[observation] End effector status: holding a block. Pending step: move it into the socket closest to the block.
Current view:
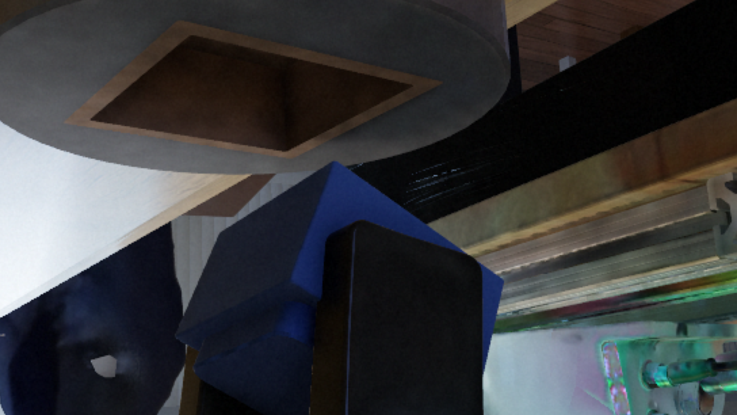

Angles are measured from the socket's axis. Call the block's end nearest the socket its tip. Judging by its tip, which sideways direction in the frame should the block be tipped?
Left
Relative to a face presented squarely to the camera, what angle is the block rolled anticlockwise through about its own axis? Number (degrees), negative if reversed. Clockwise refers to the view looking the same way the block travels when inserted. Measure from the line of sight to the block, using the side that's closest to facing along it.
-28
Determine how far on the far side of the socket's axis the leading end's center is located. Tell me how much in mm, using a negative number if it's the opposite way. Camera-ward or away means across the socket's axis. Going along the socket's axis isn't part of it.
13.9
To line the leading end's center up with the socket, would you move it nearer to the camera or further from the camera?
Nearer
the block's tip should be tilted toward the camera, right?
yes
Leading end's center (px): (355, 255)
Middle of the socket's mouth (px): (246, 103)
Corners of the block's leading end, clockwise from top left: (218, 232), (335, 158), (506, 280), (372, 329)
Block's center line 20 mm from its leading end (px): (316, 373)
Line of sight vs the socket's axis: 70°
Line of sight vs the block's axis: 59°
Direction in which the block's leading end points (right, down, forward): [0.28, -0.79, 0.54]
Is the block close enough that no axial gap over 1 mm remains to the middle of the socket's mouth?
No
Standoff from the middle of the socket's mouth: 19.3 mm
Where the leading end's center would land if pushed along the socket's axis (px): (350, 132)
